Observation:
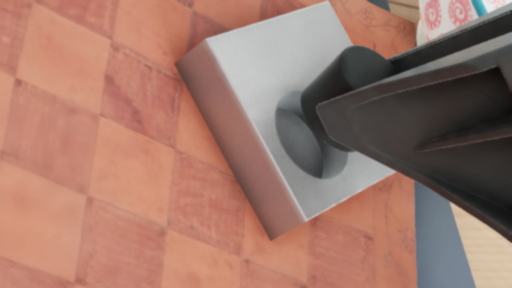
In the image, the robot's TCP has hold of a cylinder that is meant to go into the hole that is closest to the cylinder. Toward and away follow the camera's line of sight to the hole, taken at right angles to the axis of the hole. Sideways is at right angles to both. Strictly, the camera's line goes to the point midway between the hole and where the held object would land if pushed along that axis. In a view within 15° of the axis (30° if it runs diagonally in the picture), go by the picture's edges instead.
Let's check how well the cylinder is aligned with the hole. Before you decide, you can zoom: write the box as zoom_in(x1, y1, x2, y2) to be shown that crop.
zoom_in(230, 60, 410, 240)
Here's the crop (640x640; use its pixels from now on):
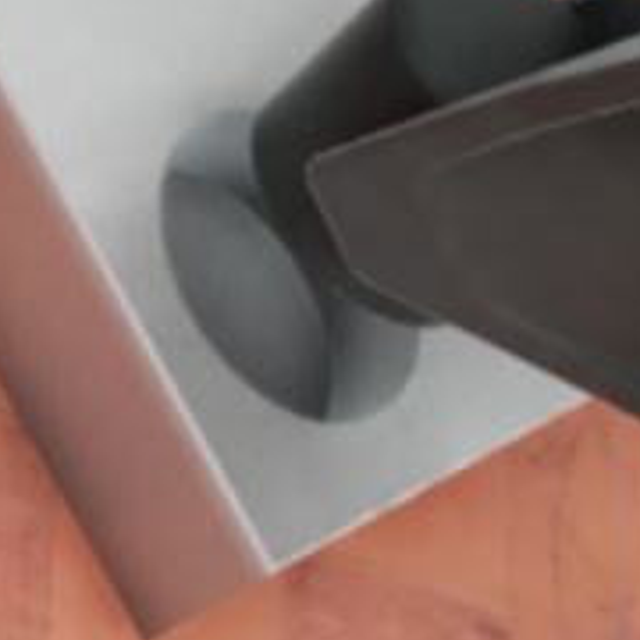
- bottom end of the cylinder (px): (366, 208)
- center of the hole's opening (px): (292, 264)
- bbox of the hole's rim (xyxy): [159, 108, 420, 423]
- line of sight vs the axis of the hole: 51 deg
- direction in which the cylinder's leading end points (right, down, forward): [-0.57, 0.56, 0.60]
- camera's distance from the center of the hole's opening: 38.5 cm
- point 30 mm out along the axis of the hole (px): (507, 130)
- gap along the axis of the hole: 4 mm
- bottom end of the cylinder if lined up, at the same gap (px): (319, 247)
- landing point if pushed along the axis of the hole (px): (339, 225)

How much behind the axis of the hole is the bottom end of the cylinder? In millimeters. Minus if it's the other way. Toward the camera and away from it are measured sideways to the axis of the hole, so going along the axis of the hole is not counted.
9

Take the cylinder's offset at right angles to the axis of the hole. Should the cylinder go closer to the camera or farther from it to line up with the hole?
Closer

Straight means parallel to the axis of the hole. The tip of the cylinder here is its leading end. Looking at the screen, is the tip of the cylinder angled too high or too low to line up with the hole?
Too low

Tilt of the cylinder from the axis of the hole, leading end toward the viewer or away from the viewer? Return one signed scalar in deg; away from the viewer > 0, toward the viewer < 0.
-4
